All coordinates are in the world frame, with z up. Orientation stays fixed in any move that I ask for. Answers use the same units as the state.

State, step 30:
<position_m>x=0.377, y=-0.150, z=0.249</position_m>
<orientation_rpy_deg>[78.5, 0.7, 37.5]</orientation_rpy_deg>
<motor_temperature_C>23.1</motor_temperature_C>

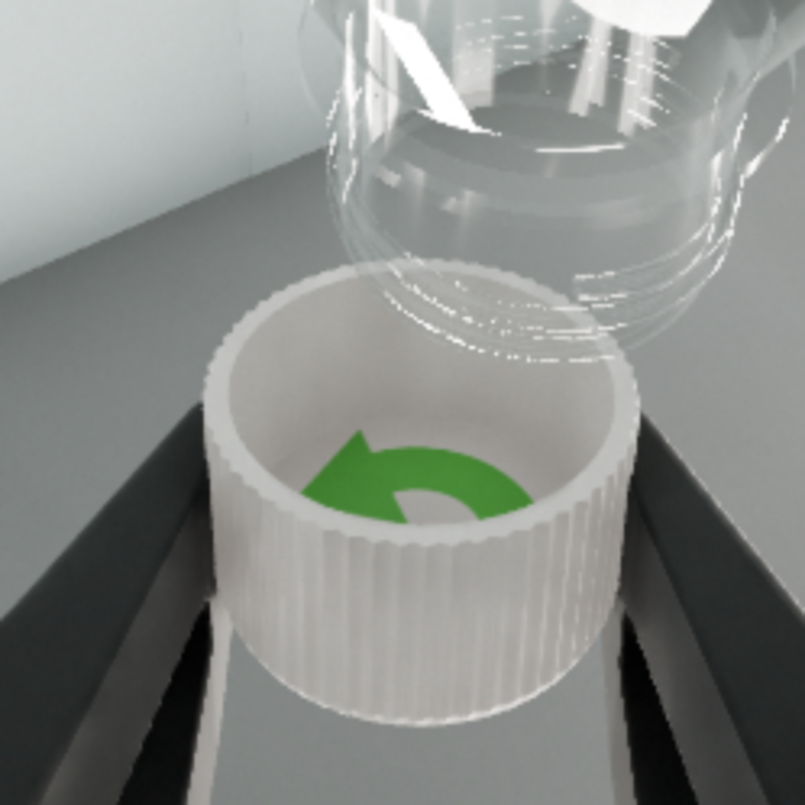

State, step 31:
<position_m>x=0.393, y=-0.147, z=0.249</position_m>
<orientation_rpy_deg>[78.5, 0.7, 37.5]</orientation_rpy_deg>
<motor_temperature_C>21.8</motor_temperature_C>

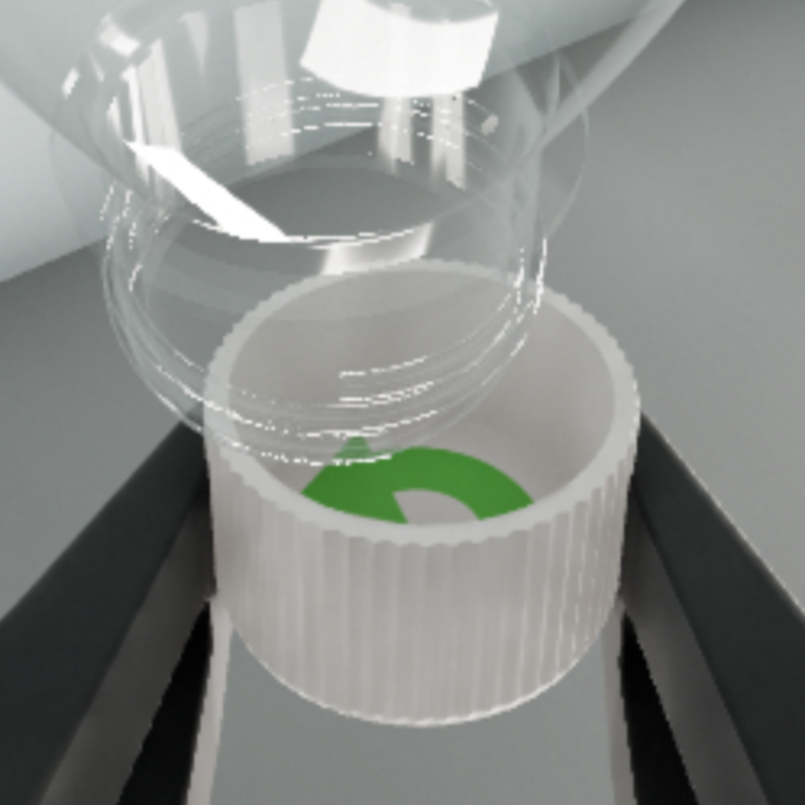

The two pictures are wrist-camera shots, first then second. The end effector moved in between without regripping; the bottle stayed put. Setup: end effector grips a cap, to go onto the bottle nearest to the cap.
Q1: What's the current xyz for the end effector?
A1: x=0.393, y=-0.147, z=0.249
